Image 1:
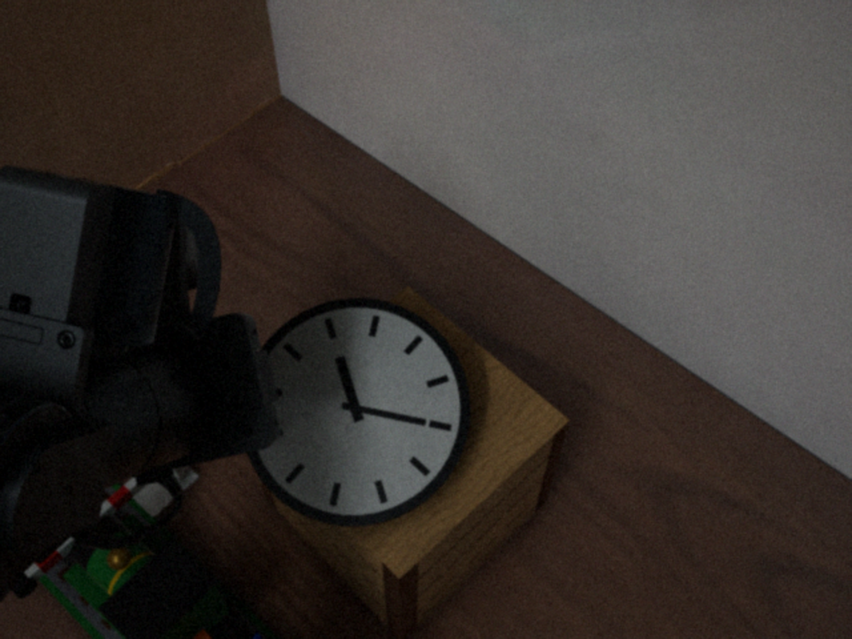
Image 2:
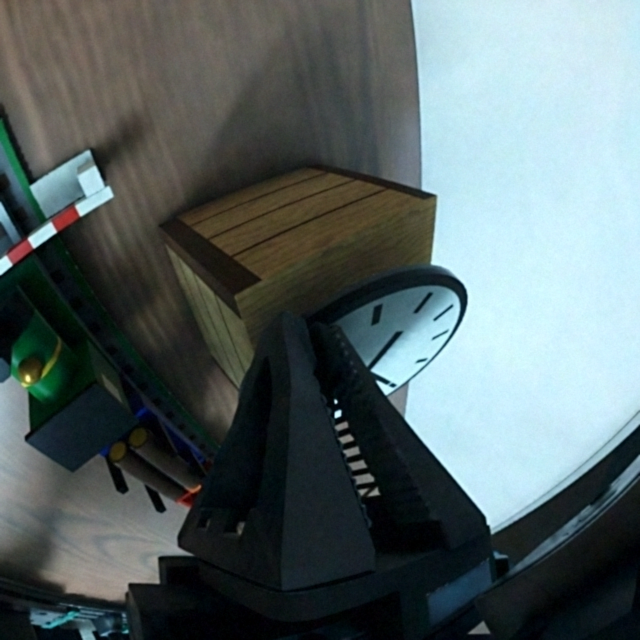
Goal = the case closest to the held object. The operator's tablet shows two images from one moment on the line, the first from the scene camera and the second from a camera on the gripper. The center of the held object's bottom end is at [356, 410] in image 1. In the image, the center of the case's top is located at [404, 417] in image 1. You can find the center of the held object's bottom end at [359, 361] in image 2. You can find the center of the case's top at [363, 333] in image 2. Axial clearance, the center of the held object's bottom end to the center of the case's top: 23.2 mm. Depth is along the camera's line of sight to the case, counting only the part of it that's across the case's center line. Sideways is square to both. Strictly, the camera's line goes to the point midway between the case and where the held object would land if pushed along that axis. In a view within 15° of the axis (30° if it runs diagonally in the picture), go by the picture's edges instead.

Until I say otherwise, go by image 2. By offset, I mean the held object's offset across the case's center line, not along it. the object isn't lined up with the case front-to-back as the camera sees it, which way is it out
forward, toward the camera

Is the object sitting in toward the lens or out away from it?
in

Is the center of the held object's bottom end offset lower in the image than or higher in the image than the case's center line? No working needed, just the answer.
Lower

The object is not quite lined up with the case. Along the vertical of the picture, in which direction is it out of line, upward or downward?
Downward

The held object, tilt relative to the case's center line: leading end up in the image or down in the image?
Up

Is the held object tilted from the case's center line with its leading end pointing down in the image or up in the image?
Up

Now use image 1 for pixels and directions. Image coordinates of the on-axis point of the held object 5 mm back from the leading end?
[355, 408]

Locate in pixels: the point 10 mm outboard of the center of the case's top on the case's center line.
[404, 408]

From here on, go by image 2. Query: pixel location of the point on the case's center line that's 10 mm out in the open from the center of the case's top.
[374, 341]

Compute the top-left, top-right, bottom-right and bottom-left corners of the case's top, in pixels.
[233, 295], [438, 194], [419, 350], [291, 454]

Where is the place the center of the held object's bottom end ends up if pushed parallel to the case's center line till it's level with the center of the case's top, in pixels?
[330, 339]

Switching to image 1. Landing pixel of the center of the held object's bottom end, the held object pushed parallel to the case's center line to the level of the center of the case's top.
[358, 429]

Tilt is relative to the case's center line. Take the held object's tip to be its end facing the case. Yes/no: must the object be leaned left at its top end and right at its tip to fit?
no

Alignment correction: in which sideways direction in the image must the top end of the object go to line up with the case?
Right
